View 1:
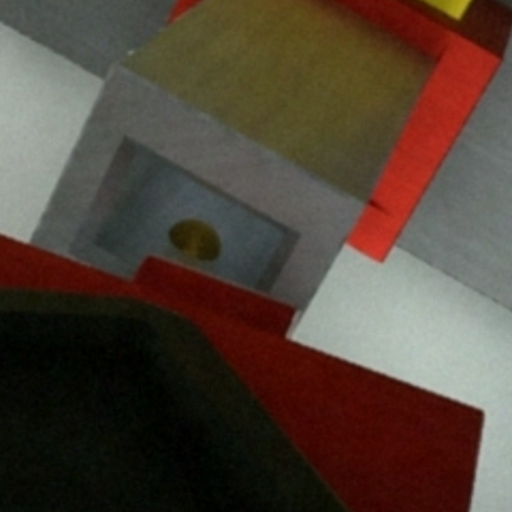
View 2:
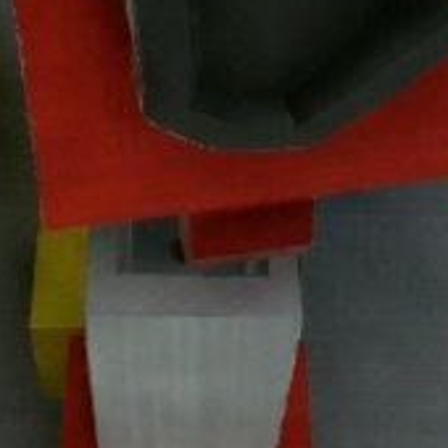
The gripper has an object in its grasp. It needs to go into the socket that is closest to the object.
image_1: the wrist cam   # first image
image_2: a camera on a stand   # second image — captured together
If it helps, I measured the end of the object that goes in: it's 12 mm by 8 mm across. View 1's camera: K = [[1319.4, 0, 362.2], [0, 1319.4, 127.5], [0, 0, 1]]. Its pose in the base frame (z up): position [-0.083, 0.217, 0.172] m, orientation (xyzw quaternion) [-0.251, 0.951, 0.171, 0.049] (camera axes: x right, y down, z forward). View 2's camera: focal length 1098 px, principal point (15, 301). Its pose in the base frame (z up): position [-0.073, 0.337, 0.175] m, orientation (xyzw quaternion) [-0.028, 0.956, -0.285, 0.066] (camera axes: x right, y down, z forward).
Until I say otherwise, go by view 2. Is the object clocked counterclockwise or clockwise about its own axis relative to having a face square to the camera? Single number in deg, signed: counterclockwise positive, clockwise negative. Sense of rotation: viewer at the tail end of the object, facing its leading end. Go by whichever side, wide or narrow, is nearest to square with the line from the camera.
17
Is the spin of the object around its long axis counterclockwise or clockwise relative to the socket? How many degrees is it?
counterclockwise, 11 degrees
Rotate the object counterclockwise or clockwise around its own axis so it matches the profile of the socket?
clockwise
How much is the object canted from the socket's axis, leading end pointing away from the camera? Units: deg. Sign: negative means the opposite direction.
-1
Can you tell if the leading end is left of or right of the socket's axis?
right
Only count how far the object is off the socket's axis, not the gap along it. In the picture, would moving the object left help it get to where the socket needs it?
Yes
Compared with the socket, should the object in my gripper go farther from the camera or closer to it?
It should go farther from the camera.
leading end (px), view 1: (223, 301)
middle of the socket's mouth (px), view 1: (181, 244)
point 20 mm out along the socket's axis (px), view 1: (86, 364)
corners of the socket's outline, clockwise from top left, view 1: (128, 143), (291, 237), (233, 340), (75, 250)
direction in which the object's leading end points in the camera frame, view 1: [0.17, -0.30, 0.94]
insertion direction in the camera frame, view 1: [0.18, -0.30, 0.94]
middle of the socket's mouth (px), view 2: (191, 231)
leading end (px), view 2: (241, 246)
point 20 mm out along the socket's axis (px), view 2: (196, 99)
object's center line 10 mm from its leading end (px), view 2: (248, 184)
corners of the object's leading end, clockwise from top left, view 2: (178, 234), (293, 218), (305, 259), (188, 275)
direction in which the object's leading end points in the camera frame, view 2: [0.10, 0.56, 0.82]
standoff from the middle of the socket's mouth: 0.6 mm
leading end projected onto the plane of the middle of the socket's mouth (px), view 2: (240, 249)
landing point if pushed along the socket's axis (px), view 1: (225, 298)
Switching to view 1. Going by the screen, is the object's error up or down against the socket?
The error is down on the screen.
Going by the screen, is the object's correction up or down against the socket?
The correction is up on the screen.
